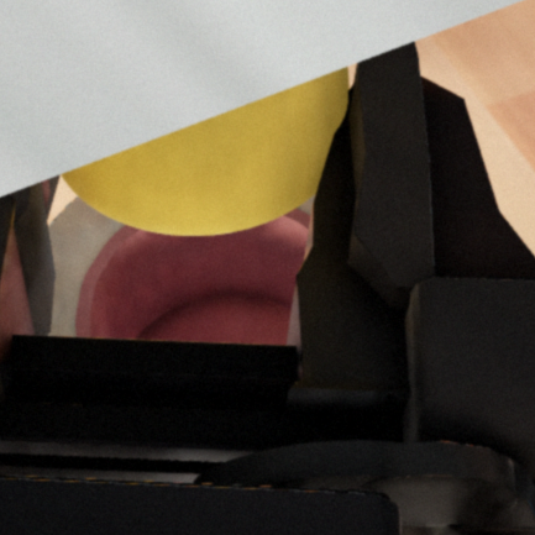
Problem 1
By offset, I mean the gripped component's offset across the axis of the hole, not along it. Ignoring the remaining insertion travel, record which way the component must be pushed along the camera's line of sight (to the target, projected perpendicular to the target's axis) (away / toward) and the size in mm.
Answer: Away, 3.8 mm
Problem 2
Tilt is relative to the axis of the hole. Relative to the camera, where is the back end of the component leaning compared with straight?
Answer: Away from the camera
